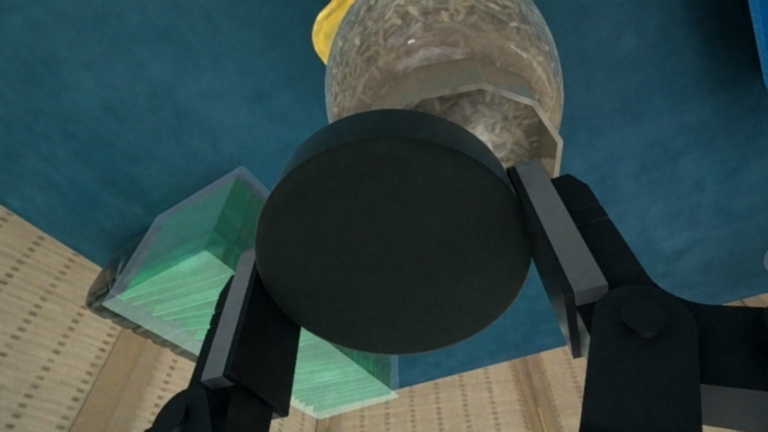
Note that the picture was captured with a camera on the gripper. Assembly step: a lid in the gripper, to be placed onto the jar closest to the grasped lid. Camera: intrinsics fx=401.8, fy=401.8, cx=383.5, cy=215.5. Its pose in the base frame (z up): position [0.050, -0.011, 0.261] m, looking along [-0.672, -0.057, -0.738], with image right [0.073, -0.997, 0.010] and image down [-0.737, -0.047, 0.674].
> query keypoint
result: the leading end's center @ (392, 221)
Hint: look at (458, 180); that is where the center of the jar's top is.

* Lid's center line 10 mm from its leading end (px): (392, 244)
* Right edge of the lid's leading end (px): (512, 206)
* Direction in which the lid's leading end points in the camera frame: [0.03, -0.56, 0.83]
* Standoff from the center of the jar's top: 10.9 mm
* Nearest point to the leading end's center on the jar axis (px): (464, 206)
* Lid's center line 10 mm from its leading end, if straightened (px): (393, 248)
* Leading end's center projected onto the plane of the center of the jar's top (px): (391, 195)

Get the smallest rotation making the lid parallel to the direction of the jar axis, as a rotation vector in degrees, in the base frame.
[3, -8, 0]

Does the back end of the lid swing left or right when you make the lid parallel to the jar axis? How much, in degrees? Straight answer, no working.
Right, 1.0°

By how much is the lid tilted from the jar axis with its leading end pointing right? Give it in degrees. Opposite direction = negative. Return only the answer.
1.0

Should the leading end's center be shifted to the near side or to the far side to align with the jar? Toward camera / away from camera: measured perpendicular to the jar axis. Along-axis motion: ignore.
Near side

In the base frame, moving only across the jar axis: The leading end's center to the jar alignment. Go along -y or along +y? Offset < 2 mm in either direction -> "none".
-y

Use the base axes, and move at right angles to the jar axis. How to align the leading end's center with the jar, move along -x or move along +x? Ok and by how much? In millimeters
+x, 6.6 mm

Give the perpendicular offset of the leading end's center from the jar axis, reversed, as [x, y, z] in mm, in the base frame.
[6.6, -18.3, 0.0]

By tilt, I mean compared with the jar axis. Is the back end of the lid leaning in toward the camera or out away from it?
toward

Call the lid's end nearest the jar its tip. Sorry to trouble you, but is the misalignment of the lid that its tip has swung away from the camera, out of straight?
Yes
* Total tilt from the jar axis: 8.9°
